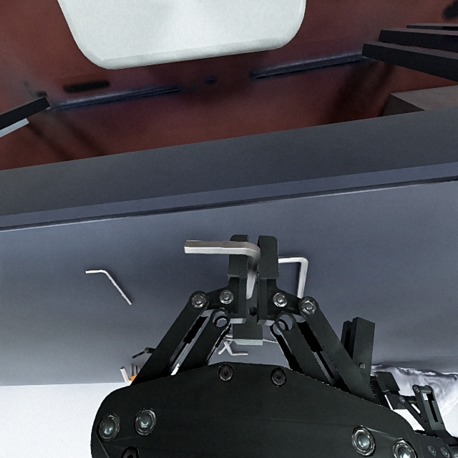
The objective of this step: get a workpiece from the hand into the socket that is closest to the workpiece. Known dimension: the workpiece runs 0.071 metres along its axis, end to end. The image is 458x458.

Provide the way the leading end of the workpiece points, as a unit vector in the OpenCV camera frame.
[0.03, 0.50, 0.86]
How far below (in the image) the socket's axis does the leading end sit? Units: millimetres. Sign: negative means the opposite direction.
-4
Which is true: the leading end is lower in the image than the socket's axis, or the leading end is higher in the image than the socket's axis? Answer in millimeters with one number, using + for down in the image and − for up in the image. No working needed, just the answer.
-4
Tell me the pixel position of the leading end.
[247, 295]
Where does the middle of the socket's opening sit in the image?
[252, 311]
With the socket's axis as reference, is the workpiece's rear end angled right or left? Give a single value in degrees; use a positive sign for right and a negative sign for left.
5
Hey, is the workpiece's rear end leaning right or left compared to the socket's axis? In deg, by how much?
5° right
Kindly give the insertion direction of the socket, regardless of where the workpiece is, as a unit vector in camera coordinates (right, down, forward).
[0.11, 0.51, 0.85]
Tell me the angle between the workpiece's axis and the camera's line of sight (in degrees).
15
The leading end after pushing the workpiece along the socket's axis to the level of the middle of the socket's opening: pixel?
[249, 305]
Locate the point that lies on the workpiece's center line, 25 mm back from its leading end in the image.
[249, 283]
